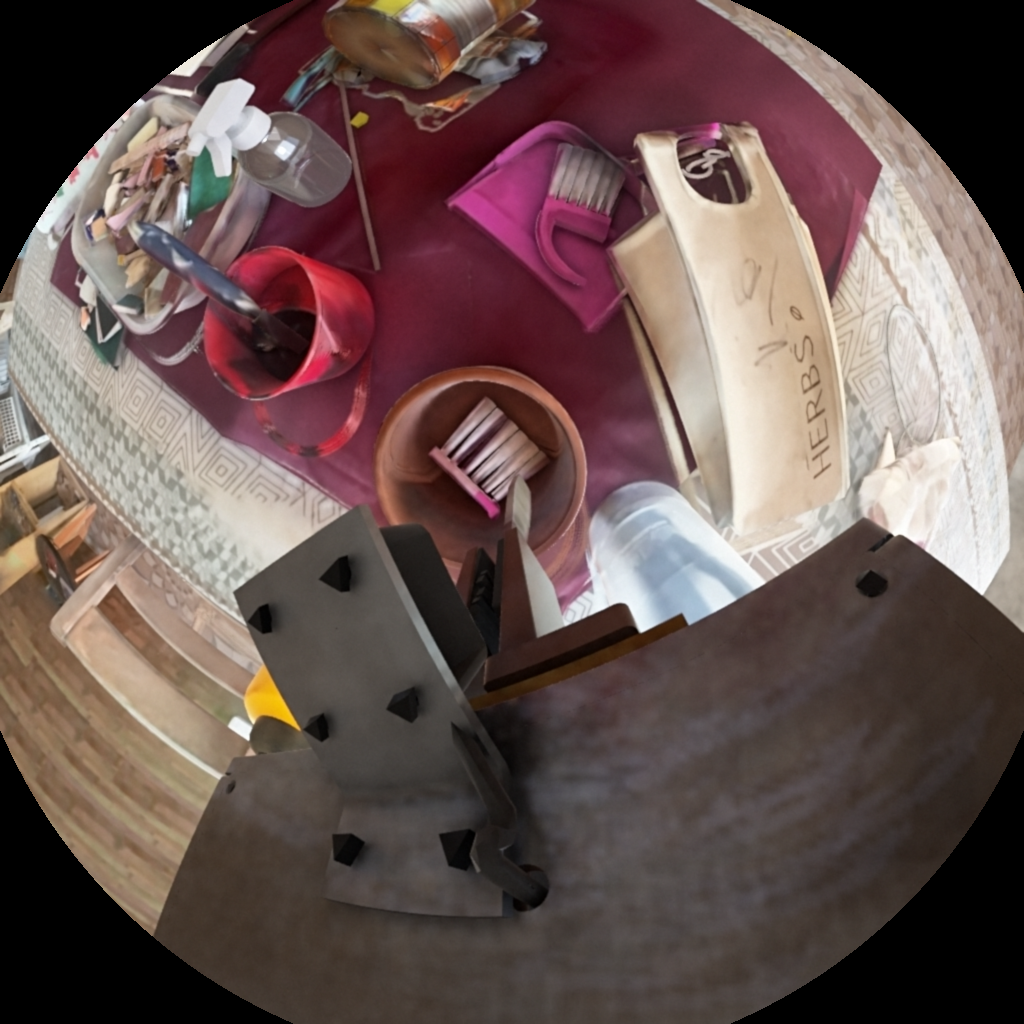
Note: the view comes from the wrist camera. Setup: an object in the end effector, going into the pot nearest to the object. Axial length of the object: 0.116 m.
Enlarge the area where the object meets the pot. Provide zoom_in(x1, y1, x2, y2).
zoom_in(230, 160, 760, 690)
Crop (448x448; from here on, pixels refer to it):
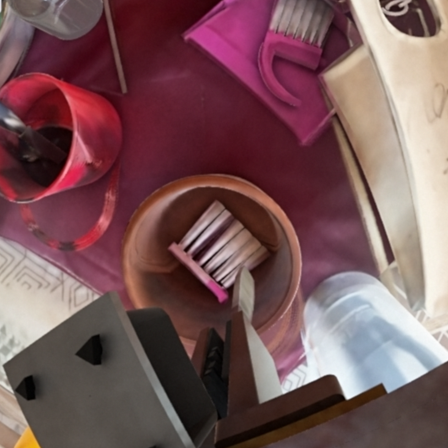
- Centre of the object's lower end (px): (247, 274)
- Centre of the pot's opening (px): (207, 269)
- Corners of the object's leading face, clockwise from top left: (239, 267), (244, 264), (254, 280), (249, 283)
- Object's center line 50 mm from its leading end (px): (243, 303)
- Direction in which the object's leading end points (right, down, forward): [0.06, -0.37, 0.93]
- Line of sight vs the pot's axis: 20.7°
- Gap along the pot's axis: 5.6 mm
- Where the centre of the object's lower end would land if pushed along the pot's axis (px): (247, 271)
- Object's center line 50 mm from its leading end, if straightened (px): (247, 307)
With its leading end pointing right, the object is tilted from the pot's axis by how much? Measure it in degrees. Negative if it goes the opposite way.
2.7
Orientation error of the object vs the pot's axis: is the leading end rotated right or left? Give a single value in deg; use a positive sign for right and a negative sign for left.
2.7
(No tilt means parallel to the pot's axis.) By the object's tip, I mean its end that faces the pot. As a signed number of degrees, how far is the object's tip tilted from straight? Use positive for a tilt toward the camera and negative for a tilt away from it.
-2.4°
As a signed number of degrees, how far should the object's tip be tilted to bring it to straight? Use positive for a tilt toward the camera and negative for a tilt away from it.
+2.4°
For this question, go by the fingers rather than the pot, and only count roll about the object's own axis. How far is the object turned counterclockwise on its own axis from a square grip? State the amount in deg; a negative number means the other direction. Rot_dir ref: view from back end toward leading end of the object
0.9
